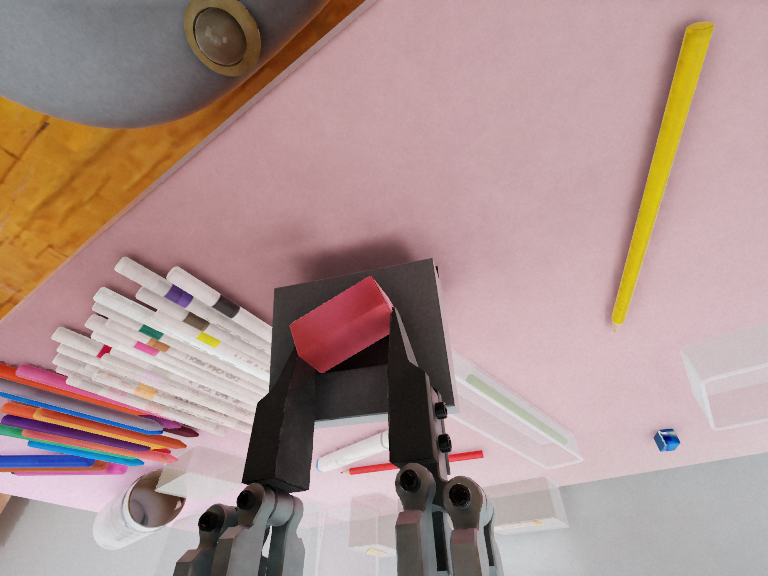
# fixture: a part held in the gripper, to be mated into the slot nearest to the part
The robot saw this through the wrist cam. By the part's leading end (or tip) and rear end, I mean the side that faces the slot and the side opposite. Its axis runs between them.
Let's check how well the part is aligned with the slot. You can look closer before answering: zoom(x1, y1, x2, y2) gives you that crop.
zoom(260, 250, 500, 490)
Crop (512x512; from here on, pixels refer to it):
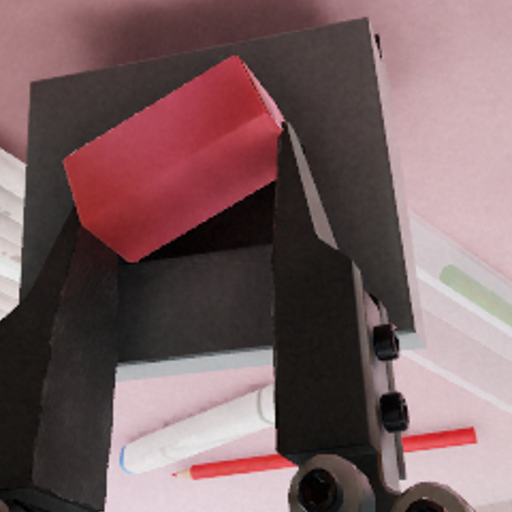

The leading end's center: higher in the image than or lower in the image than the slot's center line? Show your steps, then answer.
Leading end at (205, 183), slot at (202, 203)
Gap along the axis ≈ 6.7 mm
Pushed straight in, it lands at (216, 192)
Its miss has a component of 9.4 px up in the image
Scale that way ≈ 4.71 px/mm
Offset = 9.4 / 4.71 = 2.0 mm
Answer: Higher

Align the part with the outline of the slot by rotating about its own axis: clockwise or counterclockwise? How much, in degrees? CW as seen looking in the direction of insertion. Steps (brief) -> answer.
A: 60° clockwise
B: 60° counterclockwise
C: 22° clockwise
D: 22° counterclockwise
Across its leading end, its midline runs from (121, 233) to (291, 132)
Matched to the slot, that would run from (118, 201) to (300, 163)
So it's rolled about 22° counterclockwise
Answer: C

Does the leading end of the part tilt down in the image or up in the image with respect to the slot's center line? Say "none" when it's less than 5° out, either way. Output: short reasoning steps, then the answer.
Leading end at (205, 183)
20 mm back along its center line: (158, 138)
If it were straight, that would be at (170, 151)
The difference has a component of 14.8 px up in the image
At about 5.3 px/mm, that's 14.8 / 5.3 = 2.8 mm
Its rear end leans asin(2.8 / 20) = 8° that way, so its leading end points down in the image
Answer: Down

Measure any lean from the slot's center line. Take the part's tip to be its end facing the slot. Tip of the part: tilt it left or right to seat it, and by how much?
Left by 7°

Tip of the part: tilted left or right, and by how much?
Right by 7°

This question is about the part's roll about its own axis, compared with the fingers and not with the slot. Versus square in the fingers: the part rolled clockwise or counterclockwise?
Counterclockwise
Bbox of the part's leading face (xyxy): [111, 103, 307, 266]
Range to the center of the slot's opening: 16.9 cm
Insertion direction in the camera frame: [0.25, 0.40, 0.88]
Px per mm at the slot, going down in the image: 4.7
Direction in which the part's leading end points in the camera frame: [0.37, 0.50, 0.78]
